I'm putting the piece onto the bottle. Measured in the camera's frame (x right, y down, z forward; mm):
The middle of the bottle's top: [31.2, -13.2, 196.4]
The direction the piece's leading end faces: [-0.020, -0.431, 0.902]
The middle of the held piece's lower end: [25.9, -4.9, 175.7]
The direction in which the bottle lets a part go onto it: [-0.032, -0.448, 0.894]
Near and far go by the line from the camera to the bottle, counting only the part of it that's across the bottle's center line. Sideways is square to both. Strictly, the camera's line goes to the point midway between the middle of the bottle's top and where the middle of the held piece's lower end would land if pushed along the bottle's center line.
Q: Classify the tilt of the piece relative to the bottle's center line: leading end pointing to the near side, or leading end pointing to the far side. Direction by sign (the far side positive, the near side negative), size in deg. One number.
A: 1
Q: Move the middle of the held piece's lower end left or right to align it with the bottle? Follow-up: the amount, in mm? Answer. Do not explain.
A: Right, 4.7 mm
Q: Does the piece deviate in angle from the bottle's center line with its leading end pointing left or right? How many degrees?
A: 0°
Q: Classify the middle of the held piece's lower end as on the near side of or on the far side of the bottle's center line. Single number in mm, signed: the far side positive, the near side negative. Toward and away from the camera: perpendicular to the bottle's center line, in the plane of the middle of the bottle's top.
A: -4.2
